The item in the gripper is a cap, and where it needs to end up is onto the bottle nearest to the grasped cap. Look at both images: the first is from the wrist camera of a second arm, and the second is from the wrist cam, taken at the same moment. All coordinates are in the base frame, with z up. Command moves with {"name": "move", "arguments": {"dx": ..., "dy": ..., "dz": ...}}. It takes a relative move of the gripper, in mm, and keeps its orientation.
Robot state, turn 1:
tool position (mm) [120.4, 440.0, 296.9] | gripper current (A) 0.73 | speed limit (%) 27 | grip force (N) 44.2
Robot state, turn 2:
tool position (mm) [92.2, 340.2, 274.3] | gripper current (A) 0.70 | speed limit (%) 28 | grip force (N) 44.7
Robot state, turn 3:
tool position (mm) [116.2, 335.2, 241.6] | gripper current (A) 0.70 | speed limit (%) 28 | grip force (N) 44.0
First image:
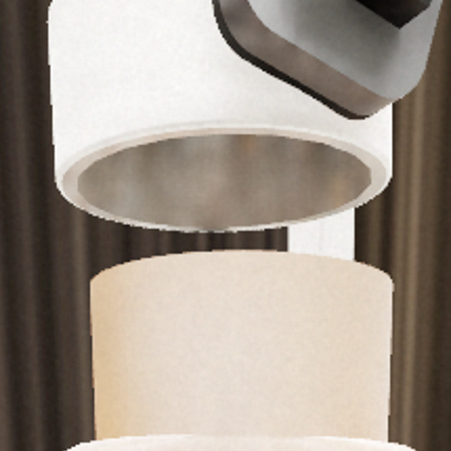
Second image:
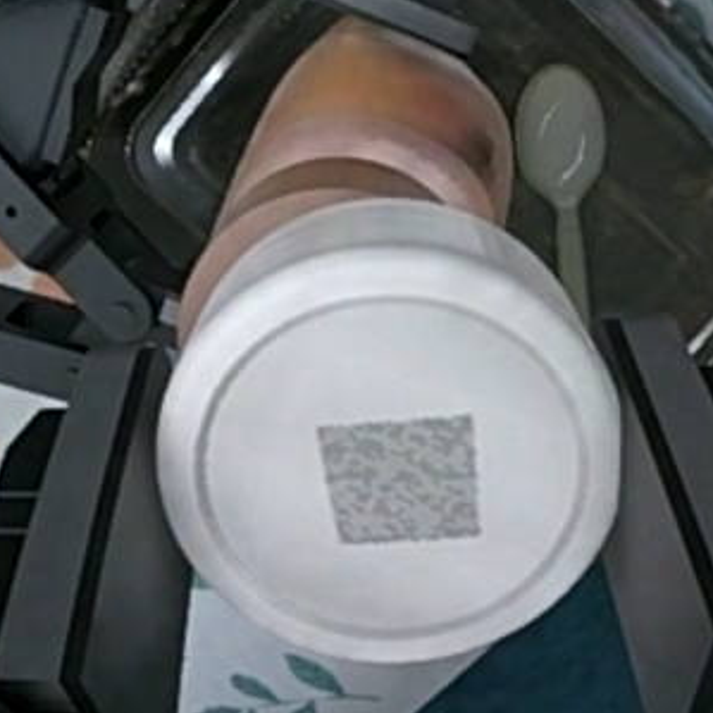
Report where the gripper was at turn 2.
[92.2, 340.2, 274.3]
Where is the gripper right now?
[116.2, 335.2, 241.6]
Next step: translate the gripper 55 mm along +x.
{"name": "move", "arguments": {"dx": 55.0, "dy": 0.0, "dz": 0.0}}
